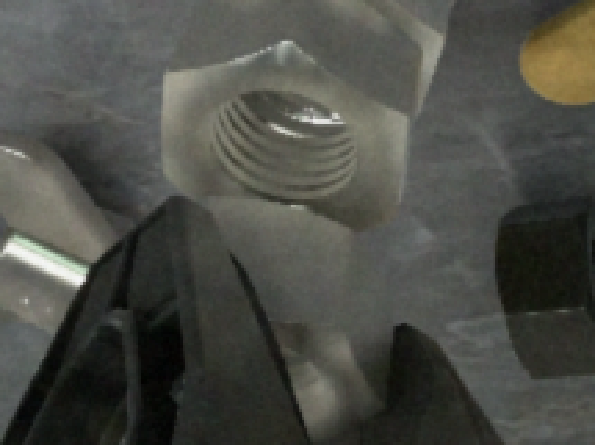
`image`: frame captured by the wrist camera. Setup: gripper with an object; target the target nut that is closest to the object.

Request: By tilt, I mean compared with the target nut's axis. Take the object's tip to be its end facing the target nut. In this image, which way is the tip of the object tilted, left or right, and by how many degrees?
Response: Left, 5 degrees
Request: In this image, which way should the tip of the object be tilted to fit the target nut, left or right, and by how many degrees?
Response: Right, 5 degrees
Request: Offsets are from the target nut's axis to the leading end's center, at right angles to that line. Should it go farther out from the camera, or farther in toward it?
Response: Farther in toward the camera, 11.4 mm.
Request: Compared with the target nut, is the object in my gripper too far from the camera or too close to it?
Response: It's too far from the camera.
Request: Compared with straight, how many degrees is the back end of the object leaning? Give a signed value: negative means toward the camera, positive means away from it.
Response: +9°
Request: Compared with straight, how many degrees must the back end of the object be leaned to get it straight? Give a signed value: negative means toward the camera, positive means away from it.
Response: -9°
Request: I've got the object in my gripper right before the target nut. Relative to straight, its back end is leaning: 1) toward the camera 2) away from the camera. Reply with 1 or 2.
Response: 2
